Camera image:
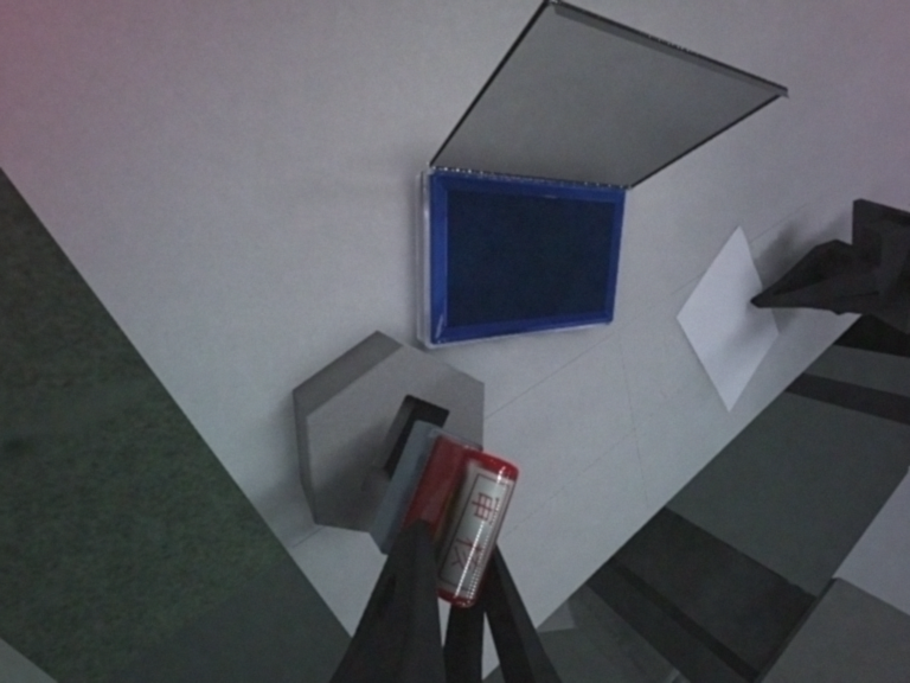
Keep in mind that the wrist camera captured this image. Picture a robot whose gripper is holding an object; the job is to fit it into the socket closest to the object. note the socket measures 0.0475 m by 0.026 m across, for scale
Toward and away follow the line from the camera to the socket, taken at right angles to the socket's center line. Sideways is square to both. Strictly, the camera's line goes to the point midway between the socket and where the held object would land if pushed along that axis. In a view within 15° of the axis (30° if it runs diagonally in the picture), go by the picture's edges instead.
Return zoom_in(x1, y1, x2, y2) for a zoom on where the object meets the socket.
zoom_in(170, 293, 560, 683)
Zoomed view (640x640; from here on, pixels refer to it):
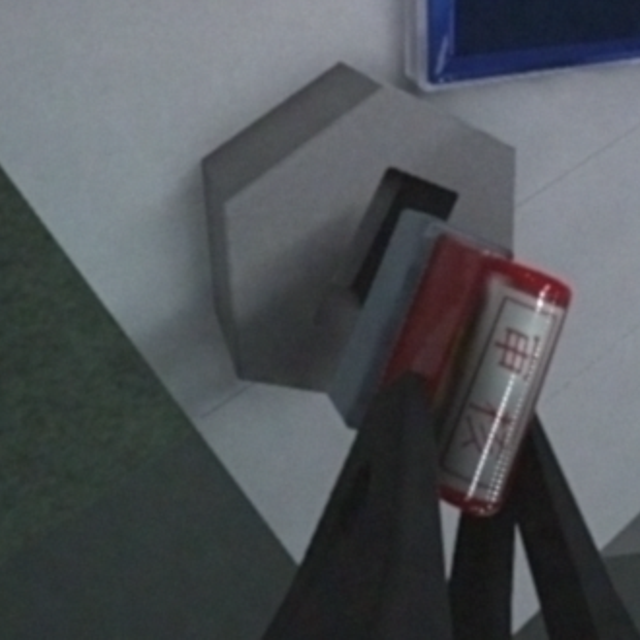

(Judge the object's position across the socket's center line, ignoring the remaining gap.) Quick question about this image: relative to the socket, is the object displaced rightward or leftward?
It's displaced leftward.

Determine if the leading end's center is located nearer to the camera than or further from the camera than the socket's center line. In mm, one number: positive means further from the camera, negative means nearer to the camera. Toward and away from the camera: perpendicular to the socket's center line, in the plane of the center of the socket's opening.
-4.5

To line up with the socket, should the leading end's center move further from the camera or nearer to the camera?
further

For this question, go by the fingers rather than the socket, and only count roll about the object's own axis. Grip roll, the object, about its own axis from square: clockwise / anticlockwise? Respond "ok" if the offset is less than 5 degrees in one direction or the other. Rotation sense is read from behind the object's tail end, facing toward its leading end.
ok

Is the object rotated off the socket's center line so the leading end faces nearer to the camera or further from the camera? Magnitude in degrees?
further, 17 degrees

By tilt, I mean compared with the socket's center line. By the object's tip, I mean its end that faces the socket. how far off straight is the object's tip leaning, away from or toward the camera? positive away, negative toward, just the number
+17°

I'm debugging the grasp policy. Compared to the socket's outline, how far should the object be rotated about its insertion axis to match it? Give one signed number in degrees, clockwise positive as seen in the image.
-2°
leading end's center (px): (409, 315)
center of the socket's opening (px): (388, 255)
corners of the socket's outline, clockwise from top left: (388, 164), (460, 193), (388, 341), (309, 323)
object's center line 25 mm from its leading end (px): (449, 344)
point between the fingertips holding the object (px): (452, 394)
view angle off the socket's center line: 35 degrees
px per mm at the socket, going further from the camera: 2.9
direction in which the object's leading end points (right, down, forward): [-0.40, 0.09, 0.91]
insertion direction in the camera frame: [-0.49, -0.21, 0.85]
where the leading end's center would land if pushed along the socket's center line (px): (364, 259)
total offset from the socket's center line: 7.2 mm
